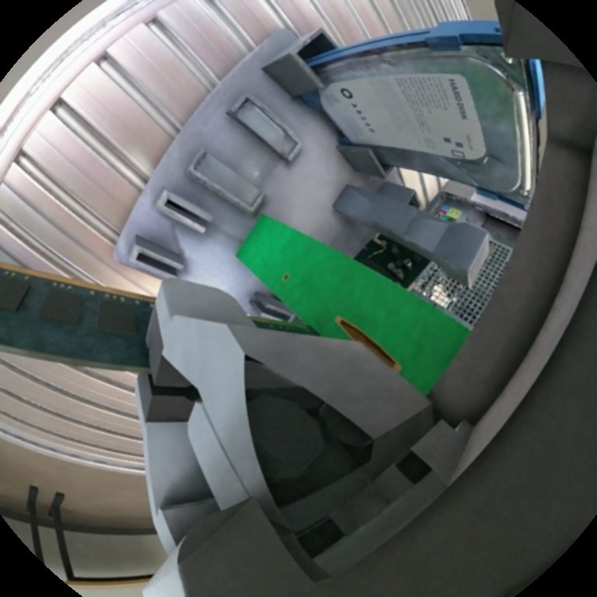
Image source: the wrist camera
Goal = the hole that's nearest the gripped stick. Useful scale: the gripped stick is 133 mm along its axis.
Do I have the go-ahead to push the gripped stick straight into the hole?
Not yet. Tilt the gripped stick's rear end 8 degrees toward the top of the picture, pivoting on its leading end. Shift the gripped stick 6 mm toward the top of the picture and 13 mm toward the viewer. Then slide it straight in.
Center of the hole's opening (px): (365, 342)
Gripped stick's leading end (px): (331, 346)
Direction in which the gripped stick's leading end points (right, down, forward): [0.68, 0.18, 0.71]
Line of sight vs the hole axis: 27 degrees
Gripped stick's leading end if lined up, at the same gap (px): (362, 340)
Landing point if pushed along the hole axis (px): (334, 347)
